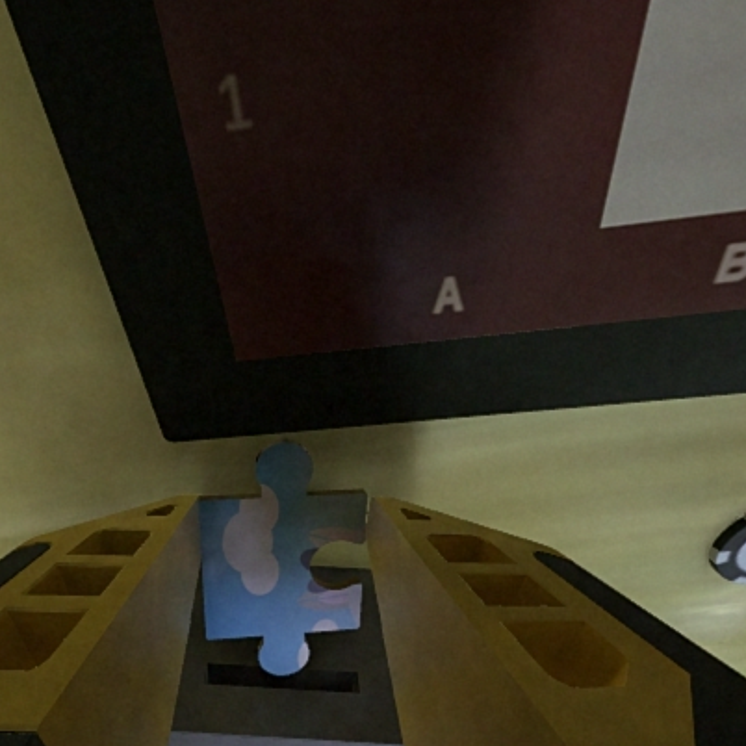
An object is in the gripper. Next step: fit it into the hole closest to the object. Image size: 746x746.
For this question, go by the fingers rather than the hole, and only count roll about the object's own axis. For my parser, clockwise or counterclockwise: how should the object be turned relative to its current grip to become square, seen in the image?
clockwise
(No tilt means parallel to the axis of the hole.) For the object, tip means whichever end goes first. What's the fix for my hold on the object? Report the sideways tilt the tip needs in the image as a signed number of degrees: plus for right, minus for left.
-4°
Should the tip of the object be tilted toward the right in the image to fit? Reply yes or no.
no
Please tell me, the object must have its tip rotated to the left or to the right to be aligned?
To the left.
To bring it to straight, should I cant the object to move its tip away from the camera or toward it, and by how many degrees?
Tip away from the camera, 13°
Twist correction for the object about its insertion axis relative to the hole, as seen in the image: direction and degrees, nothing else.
clockwise 6°
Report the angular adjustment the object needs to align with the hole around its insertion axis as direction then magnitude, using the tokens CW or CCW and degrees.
CW 6
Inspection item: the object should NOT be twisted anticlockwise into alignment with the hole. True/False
True
